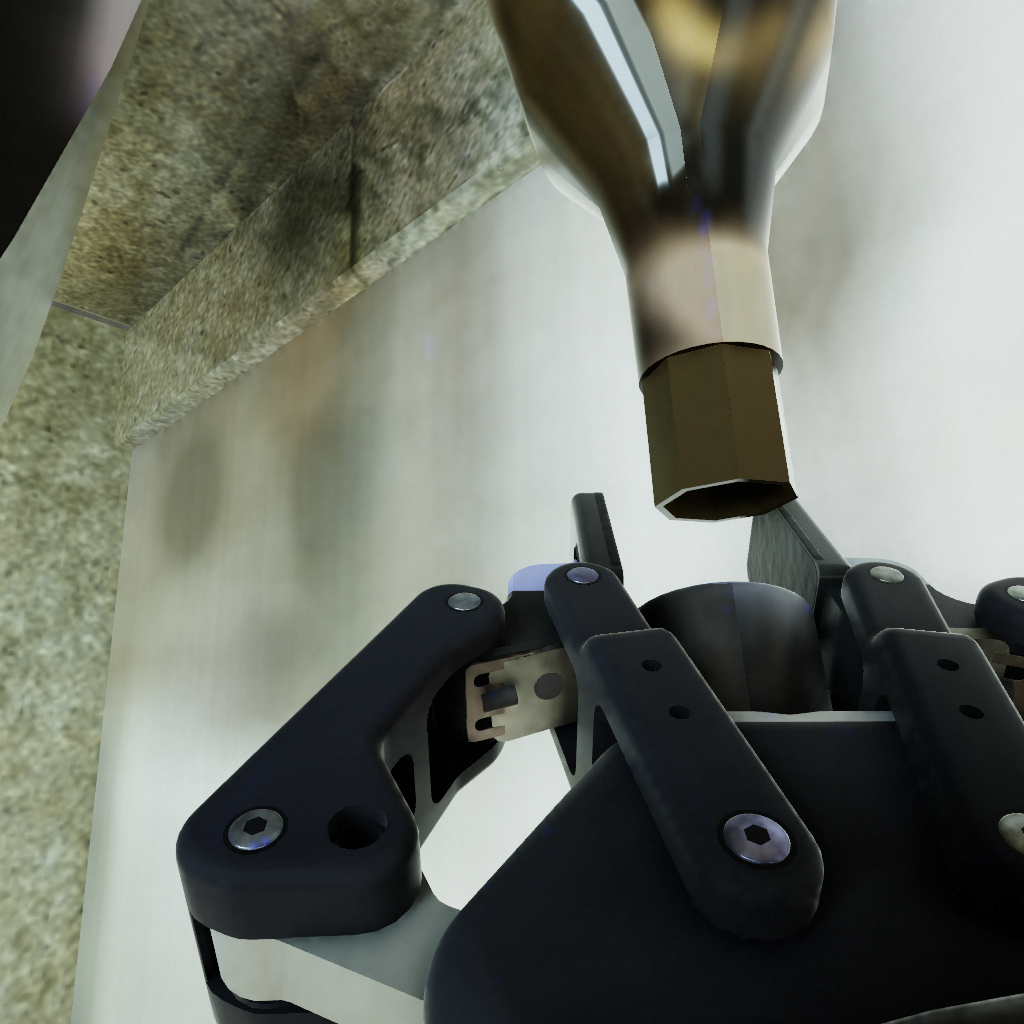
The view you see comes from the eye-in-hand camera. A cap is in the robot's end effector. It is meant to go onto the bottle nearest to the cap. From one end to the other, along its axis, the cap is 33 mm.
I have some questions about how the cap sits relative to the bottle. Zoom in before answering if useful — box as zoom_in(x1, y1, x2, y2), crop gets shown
zoom_in(470, 430, 850, 810)
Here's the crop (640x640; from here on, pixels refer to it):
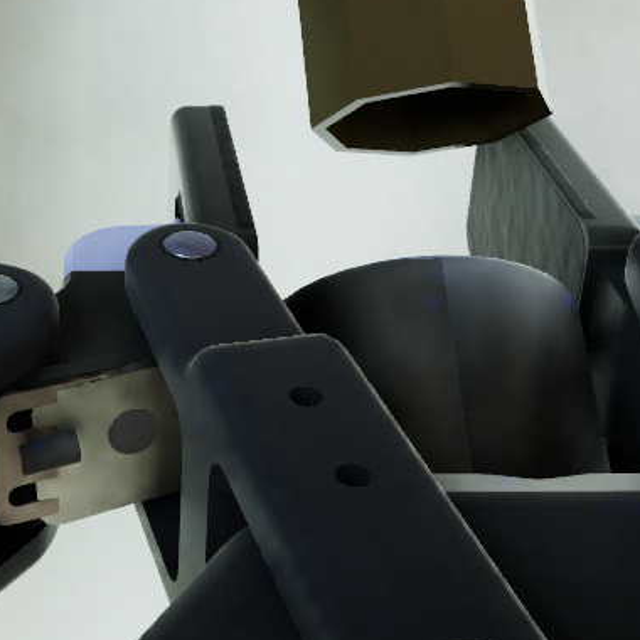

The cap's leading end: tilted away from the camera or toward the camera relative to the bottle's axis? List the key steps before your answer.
If it were straight, the cap would be seen about 81° from end-on
It's seen about 67° from end-on
Its tail end leans 81 - 67 = 14° toward the camera, so its leading end points away from the camera
Answer: Away

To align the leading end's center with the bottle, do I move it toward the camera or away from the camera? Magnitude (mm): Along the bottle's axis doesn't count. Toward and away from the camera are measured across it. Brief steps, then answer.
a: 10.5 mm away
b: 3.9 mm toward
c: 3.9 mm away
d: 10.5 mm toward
Leading end at [415, 314], bottle at [431, 122]
Gap along the axis ≈ 21.2 mm
Pushed straight on, it lands at [391, 116]
Its miss has a component of 10.8 px toward the camera
Scale that way ≈ 2.76 px/mm
Offset = 10.8 / 2.76 = 3.9 mm
Answer: c

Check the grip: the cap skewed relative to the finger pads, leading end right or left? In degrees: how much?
0 degrees
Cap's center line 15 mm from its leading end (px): [434, 459]
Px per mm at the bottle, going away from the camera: 2.7
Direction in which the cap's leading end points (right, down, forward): [0.01, -0.86, 0.51]
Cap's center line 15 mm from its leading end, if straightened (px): [433, 466]
